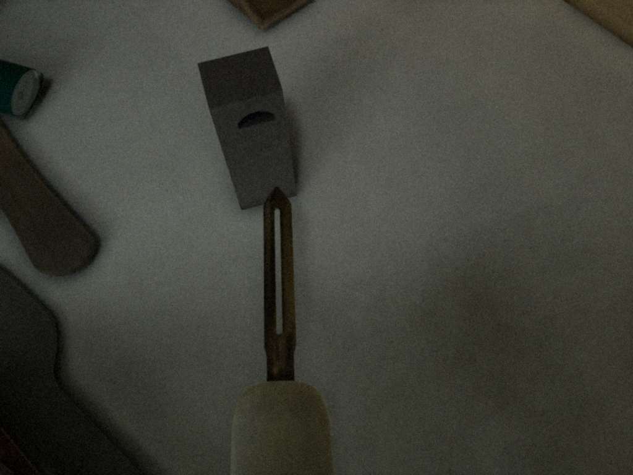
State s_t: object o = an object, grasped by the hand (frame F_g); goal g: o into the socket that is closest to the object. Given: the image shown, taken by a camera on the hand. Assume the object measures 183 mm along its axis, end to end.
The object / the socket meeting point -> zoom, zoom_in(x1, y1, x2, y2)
zoom_in(180, 60, 410, 290)
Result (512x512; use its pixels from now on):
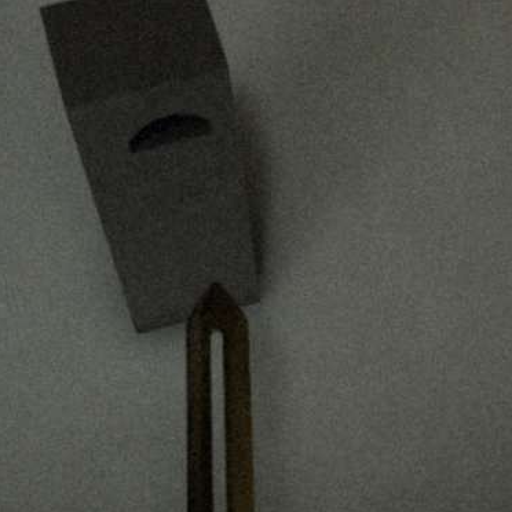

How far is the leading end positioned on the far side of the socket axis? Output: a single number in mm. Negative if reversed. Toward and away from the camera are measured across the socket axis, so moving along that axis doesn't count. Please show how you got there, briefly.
Leading end at (215, 282), socket at (169, 130)
Gap along the axis ≈ 31.3 mm
Pushed straight in, it lands at (170, 130)
Its miss has a component of 0.9 px away from the camera
Scale that way ≈ 3.76 px/mm
Offset = 0.9 / 3.76 = 0.2 mm
=> 0.2

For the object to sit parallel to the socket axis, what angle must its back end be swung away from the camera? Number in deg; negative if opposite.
2

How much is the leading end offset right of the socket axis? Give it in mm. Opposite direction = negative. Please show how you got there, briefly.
Leading end at (215, 282), socket at (169, 130)
Gap along the axis ≈ 31.3 mm
Pushed straight in, it lands at (170, 130)
Its miss has a component of 1.0 px right
Scale that way ≈ 5.91 px/mm
Offset = 1.0 / 5.91 = 0.2 mm
=> 0.2

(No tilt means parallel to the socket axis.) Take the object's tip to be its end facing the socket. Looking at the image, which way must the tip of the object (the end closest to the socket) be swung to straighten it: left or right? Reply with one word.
left

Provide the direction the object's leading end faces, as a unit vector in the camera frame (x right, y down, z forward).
[-0.05, -0.89, 0.46]

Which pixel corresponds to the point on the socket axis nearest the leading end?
(214, 281)

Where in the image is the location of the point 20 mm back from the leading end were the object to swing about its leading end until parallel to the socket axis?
(247, 390)
